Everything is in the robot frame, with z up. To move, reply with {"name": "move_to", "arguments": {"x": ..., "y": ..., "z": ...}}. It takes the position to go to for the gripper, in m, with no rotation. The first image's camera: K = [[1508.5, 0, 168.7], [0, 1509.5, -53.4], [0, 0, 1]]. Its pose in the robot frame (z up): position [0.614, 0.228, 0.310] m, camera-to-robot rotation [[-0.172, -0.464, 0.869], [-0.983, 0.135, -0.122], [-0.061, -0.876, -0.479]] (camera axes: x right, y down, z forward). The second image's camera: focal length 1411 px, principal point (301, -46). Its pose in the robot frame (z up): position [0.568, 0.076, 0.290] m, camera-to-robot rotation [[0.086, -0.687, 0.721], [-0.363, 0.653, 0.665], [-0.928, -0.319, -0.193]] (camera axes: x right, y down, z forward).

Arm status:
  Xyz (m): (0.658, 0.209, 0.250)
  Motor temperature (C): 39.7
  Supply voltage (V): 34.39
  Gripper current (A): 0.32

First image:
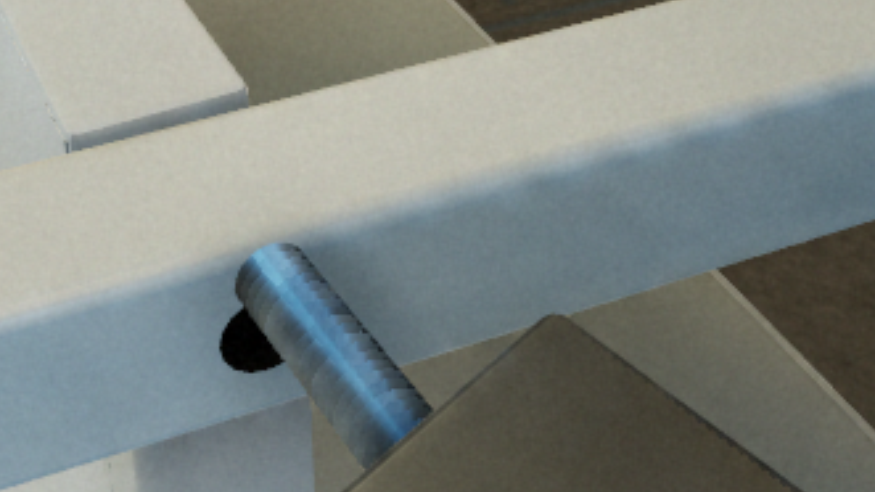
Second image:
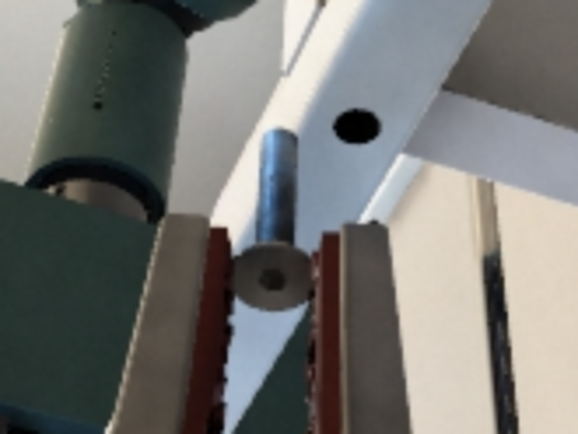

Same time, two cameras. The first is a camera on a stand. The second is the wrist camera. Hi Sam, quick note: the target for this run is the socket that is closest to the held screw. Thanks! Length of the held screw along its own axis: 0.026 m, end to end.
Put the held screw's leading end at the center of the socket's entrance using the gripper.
{"name": "move_to", "arguments": {"x": 0.663, "y": 0.208, "z": 0.240}}
